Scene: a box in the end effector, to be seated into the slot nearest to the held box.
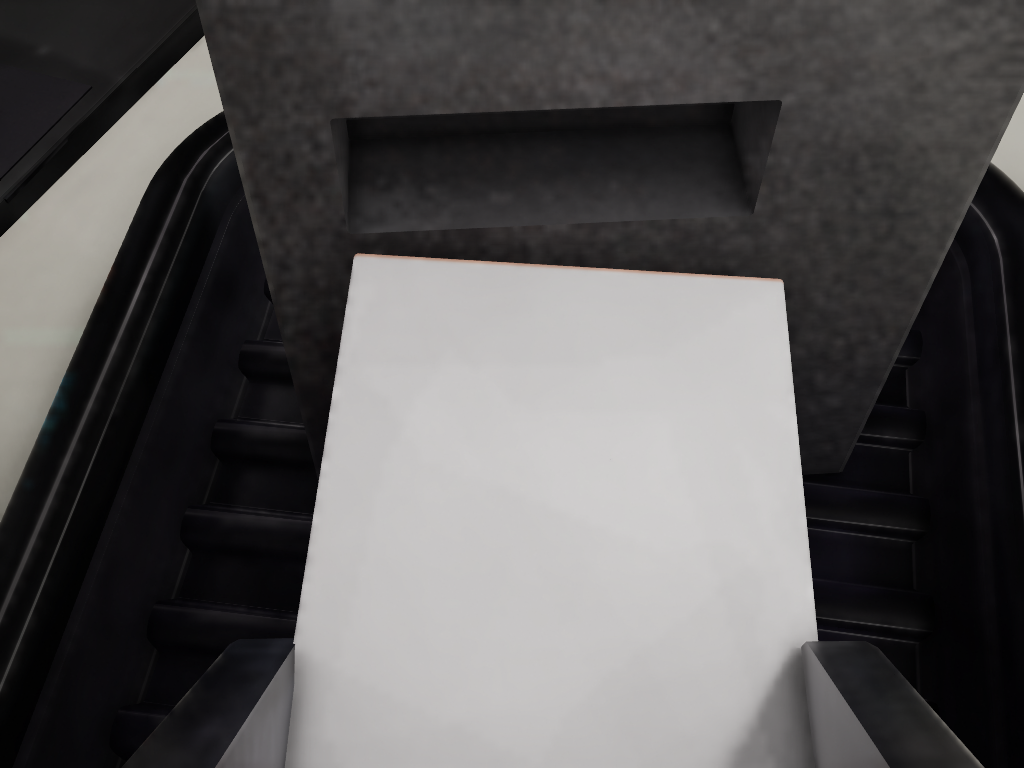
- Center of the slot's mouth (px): (554, 170)
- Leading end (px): (563, 309)
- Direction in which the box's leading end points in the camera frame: [0.05, -0.84, 0.55]
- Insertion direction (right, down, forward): [-0.07, -0.83, 0.56]
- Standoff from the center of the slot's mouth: 12 mm
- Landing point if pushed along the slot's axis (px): (554, 230)
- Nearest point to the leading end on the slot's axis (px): (564, 251)
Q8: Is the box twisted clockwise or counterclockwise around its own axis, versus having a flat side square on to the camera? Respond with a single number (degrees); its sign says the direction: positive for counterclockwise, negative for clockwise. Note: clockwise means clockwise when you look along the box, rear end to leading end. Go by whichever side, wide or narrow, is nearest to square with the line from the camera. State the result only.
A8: -3
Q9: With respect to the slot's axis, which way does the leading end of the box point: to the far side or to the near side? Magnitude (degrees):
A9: 0 degrees
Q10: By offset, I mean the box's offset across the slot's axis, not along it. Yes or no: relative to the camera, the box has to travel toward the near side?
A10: Yes
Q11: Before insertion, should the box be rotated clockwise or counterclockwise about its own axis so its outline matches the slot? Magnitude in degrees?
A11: 1 degree counterclockwise
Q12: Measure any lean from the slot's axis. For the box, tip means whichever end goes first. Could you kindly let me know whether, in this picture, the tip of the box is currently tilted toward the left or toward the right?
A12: The tip is tilted toward the right.
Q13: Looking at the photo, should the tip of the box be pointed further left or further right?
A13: It should be pointed further left.
